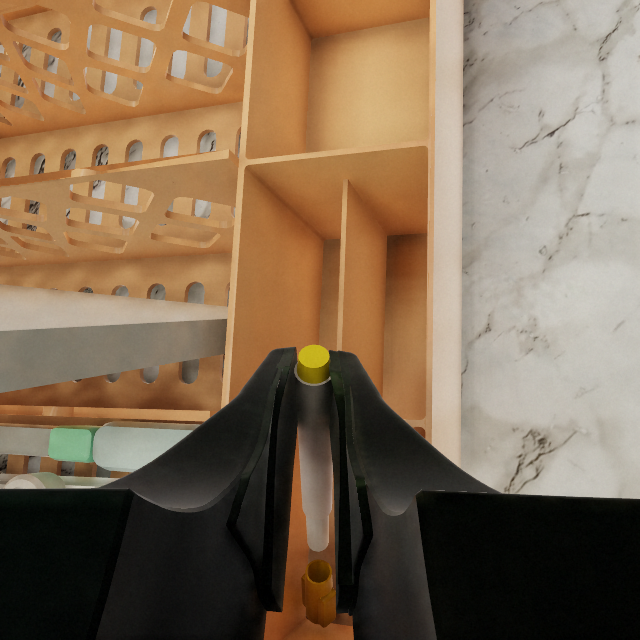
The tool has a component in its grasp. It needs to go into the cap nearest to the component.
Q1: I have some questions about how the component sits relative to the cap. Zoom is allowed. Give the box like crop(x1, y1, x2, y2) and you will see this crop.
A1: crop(240, 450, 400, 610)
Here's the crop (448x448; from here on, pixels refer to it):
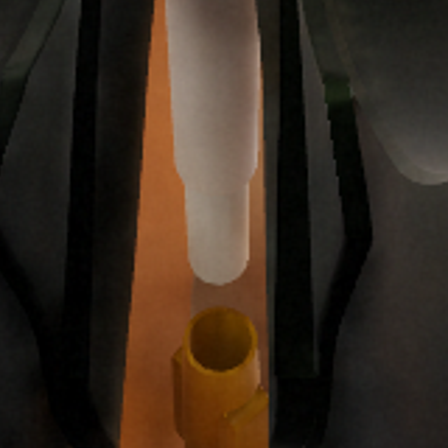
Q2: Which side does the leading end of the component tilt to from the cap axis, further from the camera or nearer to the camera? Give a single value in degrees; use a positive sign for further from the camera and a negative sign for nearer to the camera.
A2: 9
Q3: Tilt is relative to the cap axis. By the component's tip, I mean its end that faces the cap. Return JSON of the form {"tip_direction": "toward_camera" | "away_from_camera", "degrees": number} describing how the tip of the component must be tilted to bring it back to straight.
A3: {"tip_direction": "toward_camera", "degrees": 9}
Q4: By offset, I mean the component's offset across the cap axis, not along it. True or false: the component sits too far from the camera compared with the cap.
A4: True
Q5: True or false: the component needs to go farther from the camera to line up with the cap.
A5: False
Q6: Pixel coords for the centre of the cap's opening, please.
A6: [220, 341]
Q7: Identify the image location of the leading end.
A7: [218, 254]
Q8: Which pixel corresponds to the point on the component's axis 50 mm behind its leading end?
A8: [214, 47]
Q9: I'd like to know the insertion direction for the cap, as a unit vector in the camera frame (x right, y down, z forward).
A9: [0.00, 0.81, 0.59]
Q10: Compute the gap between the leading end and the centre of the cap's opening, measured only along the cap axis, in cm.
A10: 1.42 cm
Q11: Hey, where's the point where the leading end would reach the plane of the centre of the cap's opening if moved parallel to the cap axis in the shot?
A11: [218, 317]
